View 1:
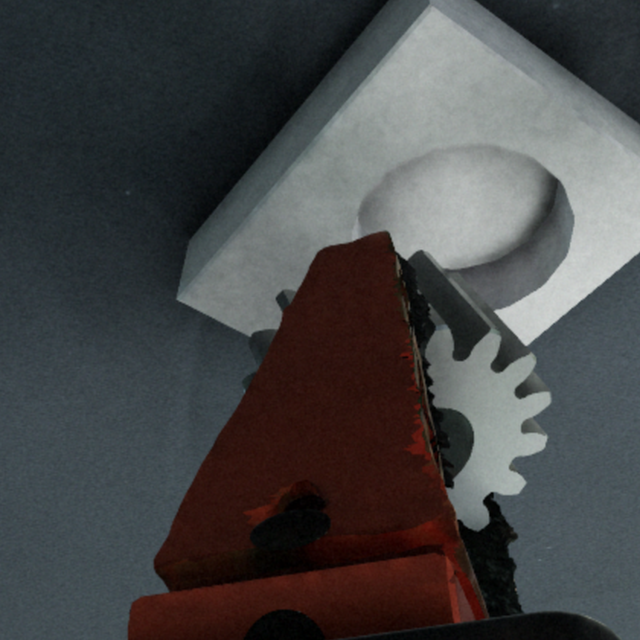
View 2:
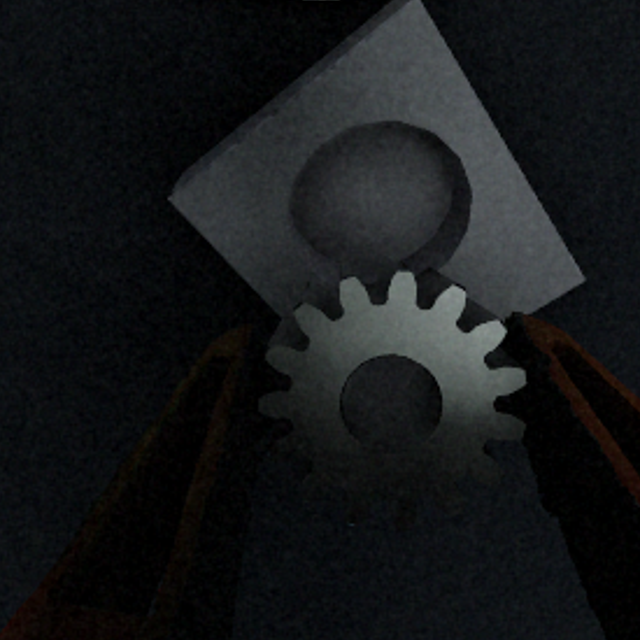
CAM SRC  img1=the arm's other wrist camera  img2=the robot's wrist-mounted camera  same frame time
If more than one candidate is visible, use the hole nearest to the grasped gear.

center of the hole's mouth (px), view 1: [463, 236]
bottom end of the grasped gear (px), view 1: [364, 356]
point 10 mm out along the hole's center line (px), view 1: [468, 269]
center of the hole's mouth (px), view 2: [379, 214]
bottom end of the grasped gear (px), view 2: [379, 360]
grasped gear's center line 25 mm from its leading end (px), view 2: [390, 403]
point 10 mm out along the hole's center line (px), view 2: [386, 231]
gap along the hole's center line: 30.1 mm
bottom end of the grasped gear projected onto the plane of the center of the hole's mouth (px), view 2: [361, 288]
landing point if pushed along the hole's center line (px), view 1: [361, 244]

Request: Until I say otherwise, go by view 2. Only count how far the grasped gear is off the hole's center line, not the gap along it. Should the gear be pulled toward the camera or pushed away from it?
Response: pulled

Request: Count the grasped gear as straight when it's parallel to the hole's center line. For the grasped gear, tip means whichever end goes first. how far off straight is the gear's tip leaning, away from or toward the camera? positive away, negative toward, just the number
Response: +21.9°

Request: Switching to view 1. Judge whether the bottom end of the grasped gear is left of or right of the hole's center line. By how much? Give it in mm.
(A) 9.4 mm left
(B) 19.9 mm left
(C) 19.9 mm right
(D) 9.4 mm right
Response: B

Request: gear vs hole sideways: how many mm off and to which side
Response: 19.9 mm, left

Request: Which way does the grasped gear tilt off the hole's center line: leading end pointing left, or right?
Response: left

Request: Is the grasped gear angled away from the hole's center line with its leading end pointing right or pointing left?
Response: left
